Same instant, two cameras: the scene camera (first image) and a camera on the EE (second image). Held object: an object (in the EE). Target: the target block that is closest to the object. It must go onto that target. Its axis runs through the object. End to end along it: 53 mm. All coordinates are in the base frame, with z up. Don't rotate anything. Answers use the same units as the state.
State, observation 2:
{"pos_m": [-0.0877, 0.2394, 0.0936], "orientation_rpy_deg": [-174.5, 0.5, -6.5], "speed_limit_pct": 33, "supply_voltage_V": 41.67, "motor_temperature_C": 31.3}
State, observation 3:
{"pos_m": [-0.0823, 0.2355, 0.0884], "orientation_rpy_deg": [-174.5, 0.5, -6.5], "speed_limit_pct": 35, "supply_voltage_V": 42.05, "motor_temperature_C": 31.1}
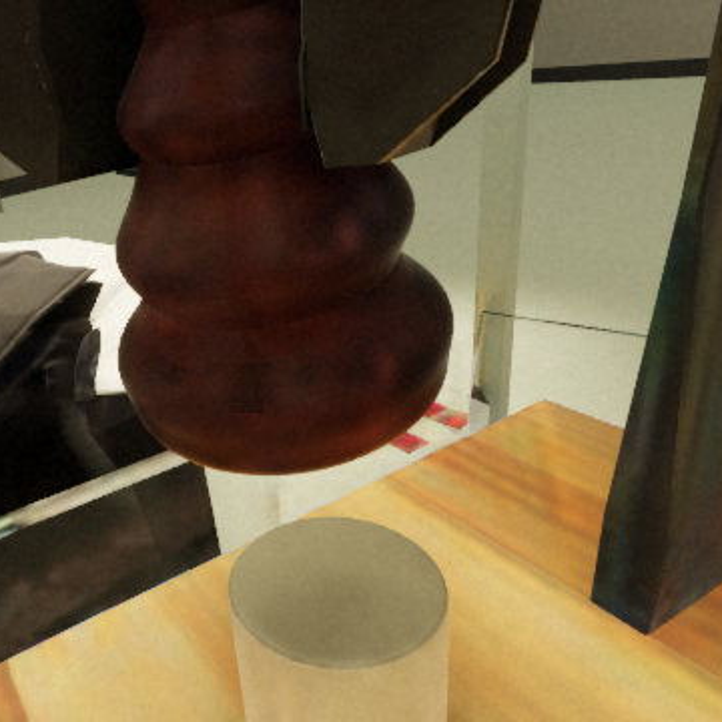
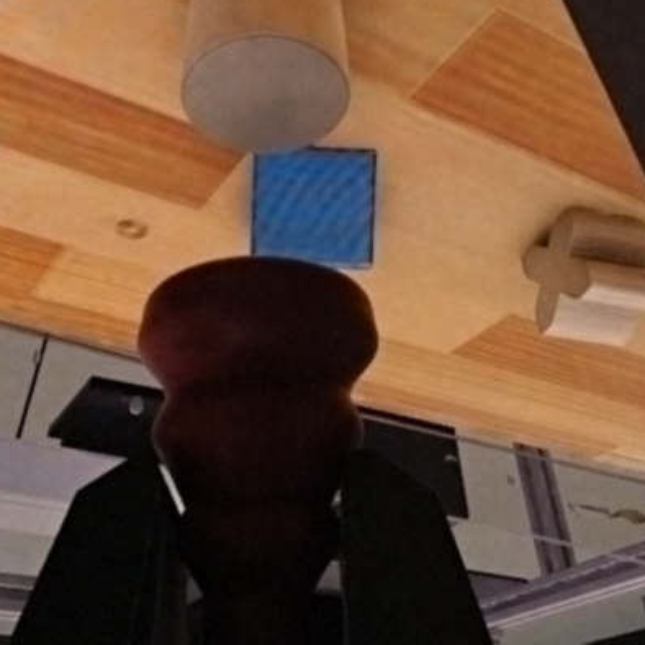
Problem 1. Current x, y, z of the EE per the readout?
[-0.0823, 0.2355, 0.0884]
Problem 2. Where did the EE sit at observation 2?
[-0.0877, 0.2394, 0.0936]
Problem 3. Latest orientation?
[-174.5, 0.5, -6.5]
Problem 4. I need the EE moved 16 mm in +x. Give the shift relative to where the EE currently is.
[0.0160, 0.0000, 0.0000]
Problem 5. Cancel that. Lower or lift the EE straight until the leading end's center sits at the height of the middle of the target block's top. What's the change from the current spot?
[0.0000, 0.0000, -0.0322]
